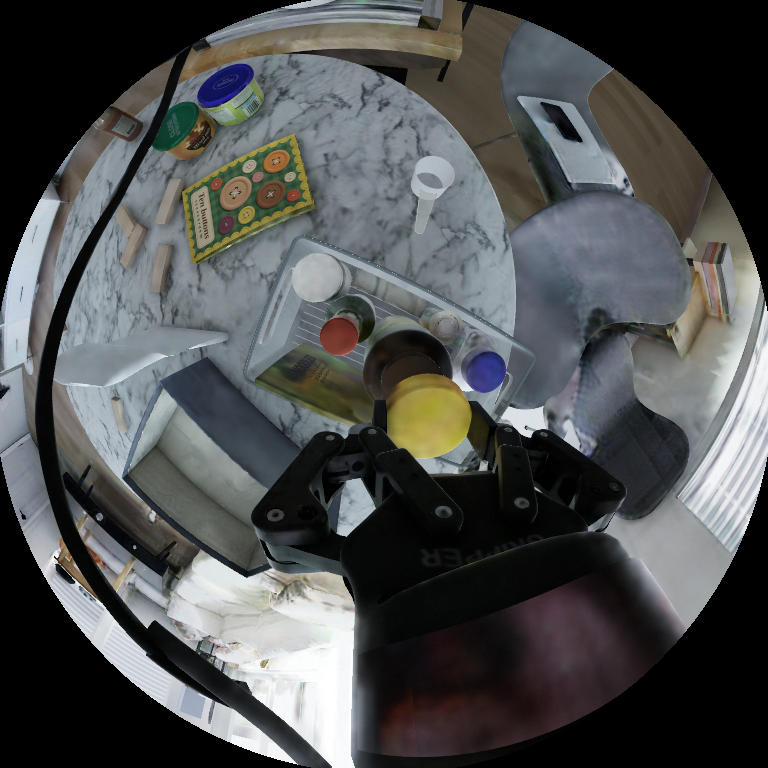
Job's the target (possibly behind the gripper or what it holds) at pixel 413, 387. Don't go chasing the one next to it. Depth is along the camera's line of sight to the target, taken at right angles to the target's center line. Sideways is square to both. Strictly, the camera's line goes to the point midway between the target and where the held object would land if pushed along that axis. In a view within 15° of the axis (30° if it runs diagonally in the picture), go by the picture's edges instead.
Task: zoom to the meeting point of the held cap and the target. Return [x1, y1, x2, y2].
[330, 300, 510, 480]
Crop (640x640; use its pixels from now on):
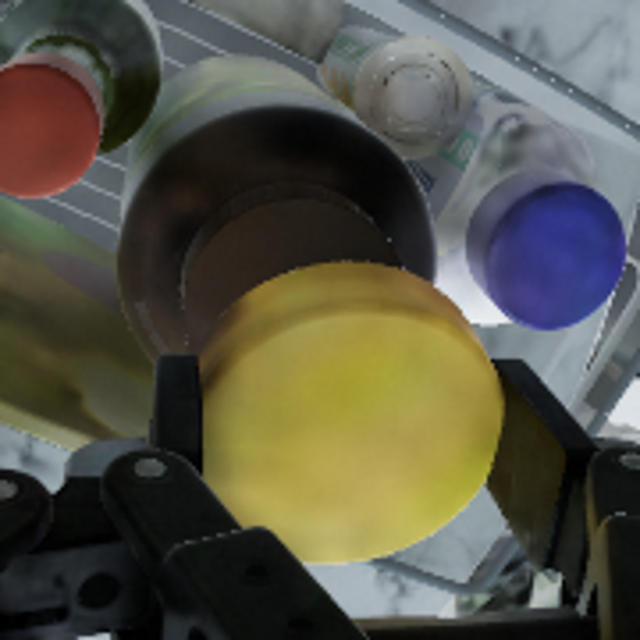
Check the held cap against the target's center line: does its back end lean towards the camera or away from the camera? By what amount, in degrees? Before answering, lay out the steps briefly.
If it were straight, the held cap would be seen about 28° from end-on
It's seen about 36° from end-on
Its back end leans 36 - 28 = 8° away from the camera, so its leading end points towards the camera
Answer: Away, 8 degrees
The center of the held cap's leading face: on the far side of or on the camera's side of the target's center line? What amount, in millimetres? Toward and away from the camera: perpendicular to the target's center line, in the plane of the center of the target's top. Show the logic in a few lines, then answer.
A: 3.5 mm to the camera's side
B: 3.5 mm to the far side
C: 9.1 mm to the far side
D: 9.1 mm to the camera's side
Leading end at (336, 399), target at (296, 309)
Gap along the axis ≈ 38.0 mm
Pushed straight on, it lands at (305, 322)
Its miss has a component of 15.0 px away from the camera
Scale that way ≈ 4.31 px/mm
Offset = 15.0 / 4.31 = 3.5 mm
Answer: B
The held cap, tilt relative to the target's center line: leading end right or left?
Right
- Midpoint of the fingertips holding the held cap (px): (336, 398)
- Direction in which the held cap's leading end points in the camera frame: [-0.03, -0.47, 0.88]
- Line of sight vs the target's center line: 22 degrees
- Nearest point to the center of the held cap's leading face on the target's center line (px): (326, 384)
